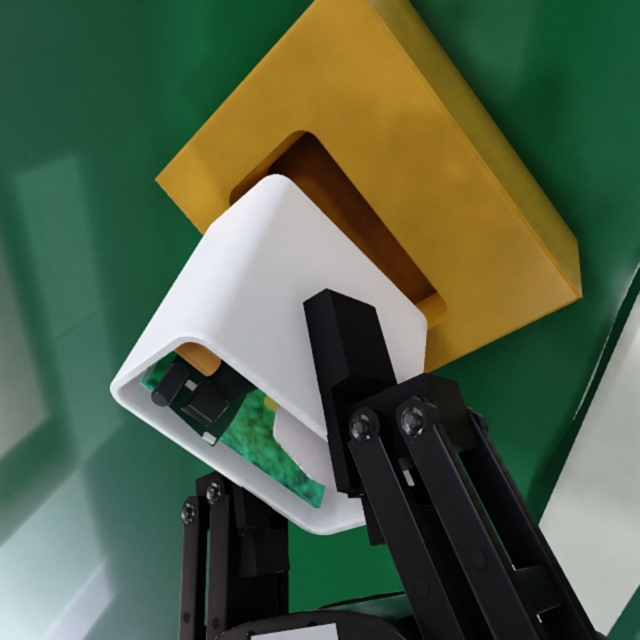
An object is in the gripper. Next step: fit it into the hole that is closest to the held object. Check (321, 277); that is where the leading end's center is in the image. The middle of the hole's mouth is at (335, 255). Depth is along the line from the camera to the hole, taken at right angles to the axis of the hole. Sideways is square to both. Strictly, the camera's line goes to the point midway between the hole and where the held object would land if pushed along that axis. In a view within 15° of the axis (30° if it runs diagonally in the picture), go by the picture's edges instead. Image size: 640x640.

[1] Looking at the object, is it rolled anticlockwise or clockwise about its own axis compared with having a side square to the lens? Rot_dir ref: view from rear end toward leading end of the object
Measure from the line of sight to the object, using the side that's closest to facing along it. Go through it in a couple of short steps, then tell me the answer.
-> Across its leading end, its midline runs from (238, 199) to (392, 344)
Square to the camera, that would run from (214, 242) to (426, 311)
So it's rolled about 32° clockwise
Answer: Clockwise

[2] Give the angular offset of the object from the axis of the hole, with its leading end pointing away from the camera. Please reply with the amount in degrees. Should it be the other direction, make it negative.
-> -5

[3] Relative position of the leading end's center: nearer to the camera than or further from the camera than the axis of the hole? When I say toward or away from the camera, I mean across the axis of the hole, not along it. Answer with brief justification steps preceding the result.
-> Leading end at (321, 277), hole at (335, 255)
Gap along the axis ≈ 7.1 mm
Pushed straight in, it lands at (329, 266)
Its miss has a component of 12.1 px further from the camera
Scale that way ≈ 3.16 px/mm
Offset = 12.1 / 3.16 = 3.8 mm
Answer: Further

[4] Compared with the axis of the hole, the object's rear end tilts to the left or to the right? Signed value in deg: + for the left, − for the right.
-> -13

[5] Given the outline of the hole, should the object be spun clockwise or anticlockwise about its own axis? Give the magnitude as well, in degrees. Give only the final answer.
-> 1° anticlockwise
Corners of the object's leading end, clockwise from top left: (203, 230), (278, 163), (434, 322), (353, 363)
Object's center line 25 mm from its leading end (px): (300, 342)
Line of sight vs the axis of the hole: 30°
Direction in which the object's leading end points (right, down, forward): [0.20, -0.66, 0.72]
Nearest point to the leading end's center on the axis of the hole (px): (327, 266)
